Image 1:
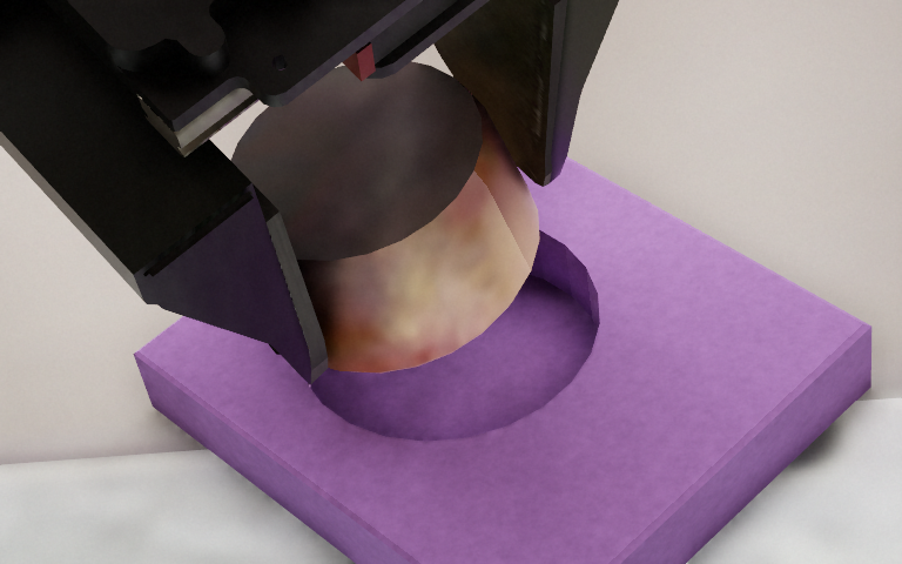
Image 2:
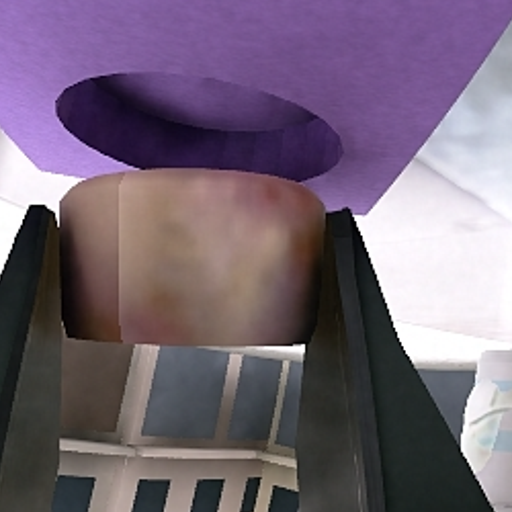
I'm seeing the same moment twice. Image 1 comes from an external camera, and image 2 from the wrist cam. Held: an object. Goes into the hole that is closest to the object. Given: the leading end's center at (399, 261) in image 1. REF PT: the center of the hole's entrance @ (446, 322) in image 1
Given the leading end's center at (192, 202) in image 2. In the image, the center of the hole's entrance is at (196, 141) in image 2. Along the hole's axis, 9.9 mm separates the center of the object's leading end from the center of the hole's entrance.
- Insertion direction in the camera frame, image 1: [0.13, 0.69, 0.71]
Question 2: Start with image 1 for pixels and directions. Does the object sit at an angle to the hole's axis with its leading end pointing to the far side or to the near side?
Far side
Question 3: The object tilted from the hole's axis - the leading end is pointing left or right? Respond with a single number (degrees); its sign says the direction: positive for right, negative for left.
7.9
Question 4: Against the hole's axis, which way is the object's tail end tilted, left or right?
Left
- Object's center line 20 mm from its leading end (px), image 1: (368, 192)
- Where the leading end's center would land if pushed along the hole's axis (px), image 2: (200, 158)
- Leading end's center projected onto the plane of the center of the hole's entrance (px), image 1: (407, 297)
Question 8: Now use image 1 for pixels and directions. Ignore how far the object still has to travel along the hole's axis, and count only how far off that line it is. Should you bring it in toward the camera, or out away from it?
In toward the camera
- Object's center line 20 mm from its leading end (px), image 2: (189, 296)
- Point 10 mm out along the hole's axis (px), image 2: (188, 188)
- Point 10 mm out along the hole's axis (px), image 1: (439, 285)
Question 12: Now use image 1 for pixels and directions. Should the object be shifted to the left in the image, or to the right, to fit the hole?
It should be shifted to the right.
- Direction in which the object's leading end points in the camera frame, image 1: [0.26, 0.62, 0.74]
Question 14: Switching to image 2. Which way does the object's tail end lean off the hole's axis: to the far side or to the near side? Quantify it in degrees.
1.3° to the far side
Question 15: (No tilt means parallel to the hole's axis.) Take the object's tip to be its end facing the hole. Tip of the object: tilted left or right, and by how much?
Left by 8.3°
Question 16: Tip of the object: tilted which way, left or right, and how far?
8.3° to the left
